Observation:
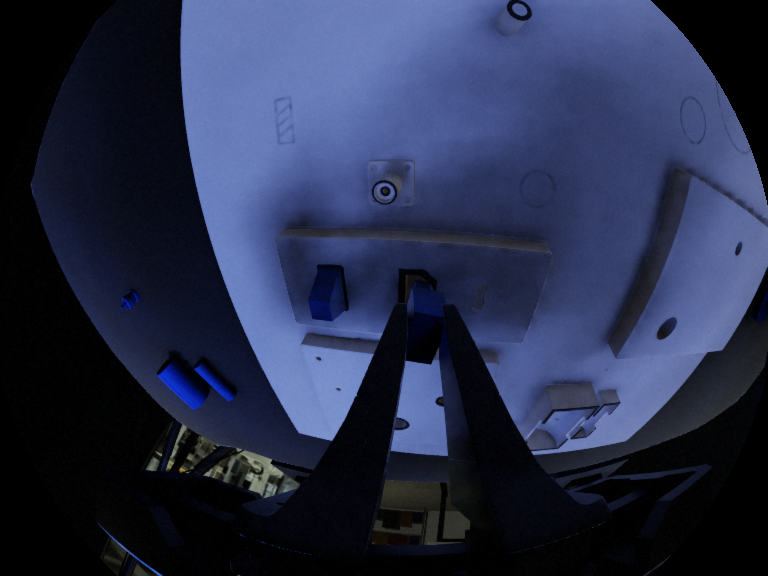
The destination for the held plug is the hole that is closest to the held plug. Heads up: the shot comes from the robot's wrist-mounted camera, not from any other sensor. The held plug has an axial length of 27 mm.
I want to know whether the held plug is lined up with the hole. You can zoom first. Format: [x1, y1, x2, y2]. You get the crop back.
[360, 250, 480, 370]
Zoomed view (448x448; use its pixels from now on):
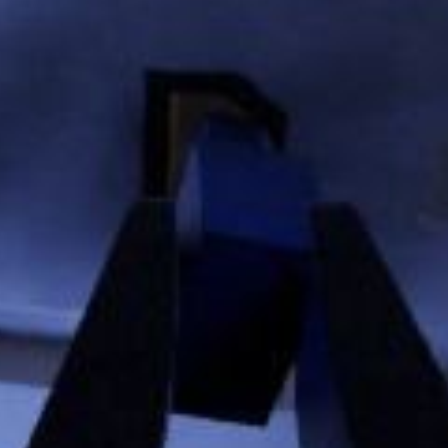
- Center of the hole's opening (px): (209, 165)
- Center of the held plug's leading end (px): (220, 181)
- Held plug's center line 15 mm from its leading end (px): (229, 261)
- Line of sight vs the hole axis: 35.5 degrees
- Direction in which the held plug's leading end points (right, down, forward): [0.05, -0.49, 0.87]
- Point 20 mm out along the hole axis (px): (194, 283)
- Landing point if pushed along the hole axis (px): (222, 168)
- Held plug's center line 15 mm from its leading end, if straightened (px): (211, 270)
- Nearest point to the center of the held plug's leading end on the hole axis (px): (207, 179)
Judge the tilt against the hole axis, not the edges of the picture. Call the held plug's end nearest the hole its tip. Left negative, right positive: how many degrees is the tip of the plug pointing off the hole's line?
-6.3°
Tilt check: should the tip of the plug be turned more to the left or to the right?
right
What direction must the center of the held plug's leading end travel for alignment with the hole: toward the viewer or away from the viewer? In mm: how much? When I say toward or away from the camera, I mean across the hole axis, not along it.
0 mm
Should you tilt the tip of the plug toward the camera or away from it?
toward
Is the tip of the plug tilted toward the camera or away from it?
away
